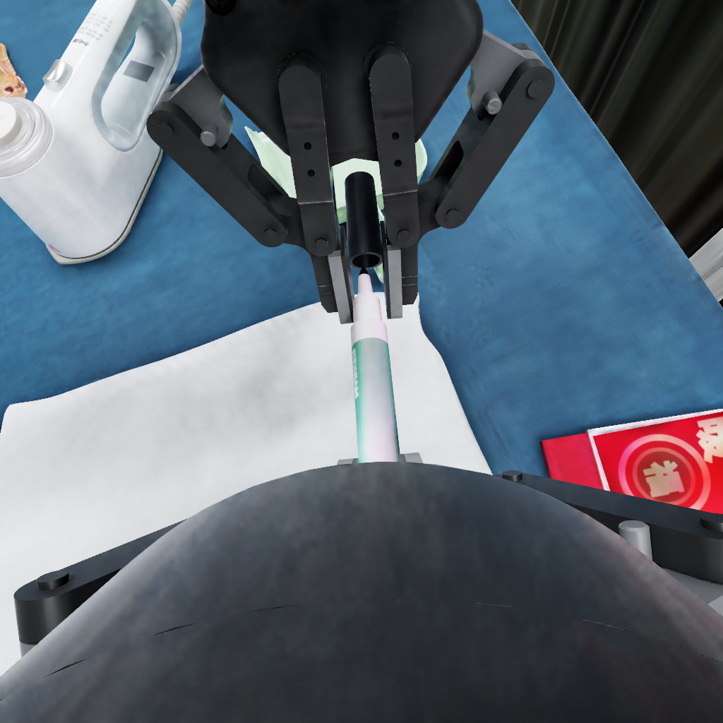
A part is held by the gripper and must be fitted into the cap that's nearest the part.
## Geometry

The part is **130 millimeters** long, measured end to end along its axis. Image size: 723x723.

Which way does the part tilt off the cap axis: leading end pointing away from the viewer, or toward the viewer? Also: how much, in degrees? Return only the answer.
Away, 15.1°
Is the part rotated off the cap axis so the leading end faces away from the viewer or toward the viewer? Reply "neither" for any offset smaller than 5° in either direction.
Away
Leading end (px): (363, 267)
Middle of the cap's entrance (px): (366, 261)
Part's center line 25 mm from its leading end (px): (366, 311)
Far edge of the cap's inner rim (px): (366, 267)
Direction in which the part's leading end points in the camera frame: [-0.06, -0.83, 0.55]
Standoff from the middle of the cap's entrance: 3.0 mm
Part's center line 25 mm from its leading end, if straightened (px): (367, 319)
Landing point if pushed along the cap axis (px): (362, 261)
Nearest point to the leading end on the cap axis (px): (366, 267)
